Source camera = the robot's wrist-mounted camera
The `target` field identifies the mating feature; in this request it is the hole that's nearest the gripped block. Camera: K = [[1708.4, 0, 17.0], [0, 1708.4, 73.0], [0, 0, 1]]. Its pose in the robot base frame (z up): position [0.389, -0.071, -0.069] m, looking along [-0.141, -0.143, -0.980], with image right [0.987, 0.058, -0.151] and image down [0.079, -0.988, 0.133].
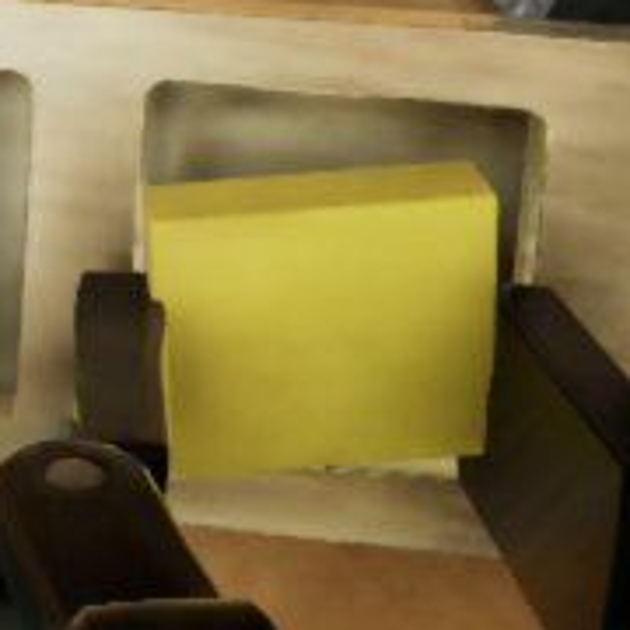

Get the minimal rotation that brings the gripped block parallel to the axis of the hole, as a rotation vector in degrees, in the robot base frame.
[-7, -9, 0]

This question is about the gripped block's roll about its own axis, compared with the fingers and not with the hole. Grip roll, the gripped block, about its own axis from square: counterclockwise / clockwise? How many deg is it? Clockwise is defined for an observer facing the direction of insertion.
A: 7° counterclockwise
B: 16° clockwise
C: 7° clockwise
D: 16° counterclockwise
A

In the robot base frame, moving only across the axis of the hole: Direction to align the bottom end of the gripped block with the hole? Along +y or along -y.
+y

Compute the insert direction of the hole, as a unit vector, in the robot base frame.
[0.00, 0.00, -1.00]
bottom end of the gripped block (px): (307, 297)

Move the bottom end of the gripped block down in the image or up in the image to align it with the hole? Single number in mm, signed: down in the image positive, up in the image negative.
-0.5

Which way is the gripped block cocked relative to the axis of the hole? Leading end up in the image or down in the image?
up
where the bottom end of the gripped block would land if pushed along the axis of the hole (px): (306, 287)

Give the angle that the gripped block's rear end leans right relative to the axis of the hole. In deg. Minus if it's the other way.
8

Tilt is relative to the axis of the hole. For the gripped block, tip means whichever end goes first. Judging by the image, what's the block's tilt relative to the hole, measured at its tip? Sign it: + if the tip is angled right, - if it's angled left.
-8°
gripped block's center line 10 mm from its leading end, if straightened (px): (308, 325)
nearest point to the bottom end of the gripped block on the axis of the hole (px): (329, 293)
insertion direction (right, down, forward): [0.15, -0.13, 0.98]
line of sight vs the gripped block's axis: 25°
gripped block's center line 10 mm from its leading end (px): (324, 339)
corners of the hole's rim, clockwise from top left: (145, 77), (550, 109), (511, 488), (119, 445)

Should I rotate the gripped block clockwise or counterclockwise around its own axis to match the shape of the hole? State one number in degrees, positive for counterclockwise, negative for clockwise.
-8

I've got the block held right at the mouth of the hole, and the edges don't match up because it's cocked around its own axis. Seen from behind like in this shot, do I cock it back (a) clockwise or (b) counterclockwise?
a

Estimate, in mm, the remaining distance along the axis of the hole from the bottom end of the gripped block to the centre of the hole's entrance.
Can't tell exactly from nearly end-on: about 0 to 8 mm. A look from the side would settle it.
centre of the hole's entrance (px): (328, 282)

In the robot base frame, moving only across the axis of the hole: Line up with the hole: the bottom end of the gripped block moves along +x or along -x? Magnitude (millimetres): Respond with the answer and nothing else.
2.1 mm +x
